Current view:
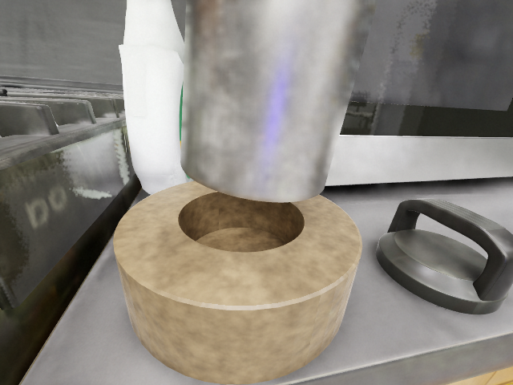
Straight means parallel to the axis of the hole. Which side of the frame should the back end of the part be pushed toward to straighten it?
Left
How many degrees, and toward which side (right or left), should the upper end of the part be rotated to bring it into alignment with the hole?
6° to the left
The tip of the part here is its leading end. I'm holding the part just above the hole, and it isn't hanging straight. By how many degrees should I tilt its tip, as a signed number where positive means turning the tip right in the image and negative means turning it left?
6°
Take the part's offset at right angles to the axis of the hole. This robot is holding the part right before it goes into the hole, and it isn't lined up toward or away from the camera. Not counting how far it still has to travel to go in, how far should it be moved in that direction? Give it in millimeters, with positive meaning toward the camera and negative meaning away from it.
-8.8 mm
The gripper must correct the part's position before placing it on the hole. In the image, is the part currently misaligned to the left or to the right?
To the right
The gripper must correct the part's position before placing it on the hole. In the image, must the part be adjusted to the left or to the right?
To the left
